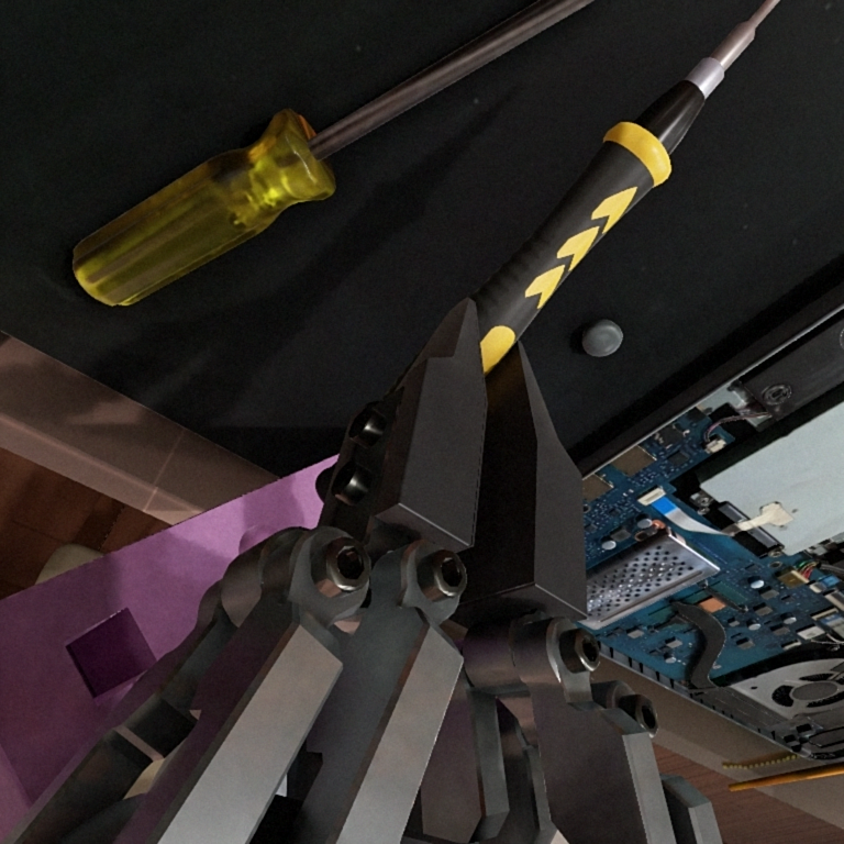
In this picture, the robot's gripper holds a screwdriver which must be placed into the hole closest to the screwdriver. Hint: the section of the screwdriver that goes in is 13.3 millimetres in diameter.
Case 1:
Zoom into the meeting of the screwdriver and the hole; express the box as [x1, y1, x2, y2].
[210, 440, 430, 660]
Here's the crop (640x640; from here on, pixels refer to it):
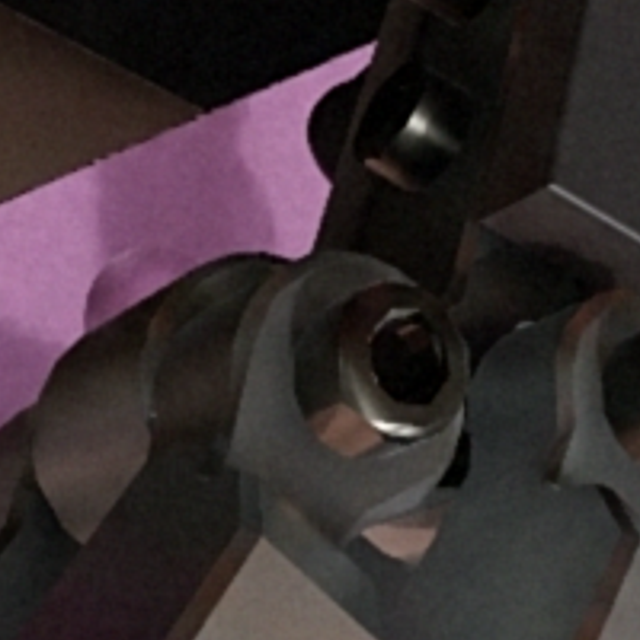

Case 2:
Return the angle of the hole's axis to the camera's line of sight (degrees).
44

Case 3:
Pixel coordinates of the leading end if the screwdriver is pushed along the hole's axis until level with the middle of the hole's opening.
(145, 305)

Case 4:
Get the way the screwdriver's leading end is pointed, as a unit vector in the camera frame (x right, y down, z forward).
[-0.65, 0.73, 0.23]

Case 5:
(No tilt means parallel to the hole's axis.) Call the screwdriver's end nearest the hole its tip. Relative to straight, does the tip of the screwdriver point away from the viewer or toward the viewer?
toward

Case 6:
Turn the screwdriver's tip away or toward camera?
away

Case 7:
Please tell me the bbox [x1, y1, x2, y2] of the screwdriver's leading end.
[295, 123, 417, 233]

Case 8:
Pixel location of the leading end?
(357, 177)

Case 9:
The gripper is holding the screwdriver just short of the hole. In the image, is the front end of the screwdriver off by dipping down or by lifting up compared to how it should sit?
down

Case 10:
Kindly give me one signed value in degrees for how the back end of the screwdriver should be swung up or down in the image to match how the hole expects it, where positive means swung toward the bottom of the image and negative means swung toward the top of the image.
+16°

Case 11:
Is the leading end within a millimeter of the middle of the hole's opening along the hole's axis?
No

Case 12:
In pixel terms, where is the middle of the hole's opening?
(171, 341)
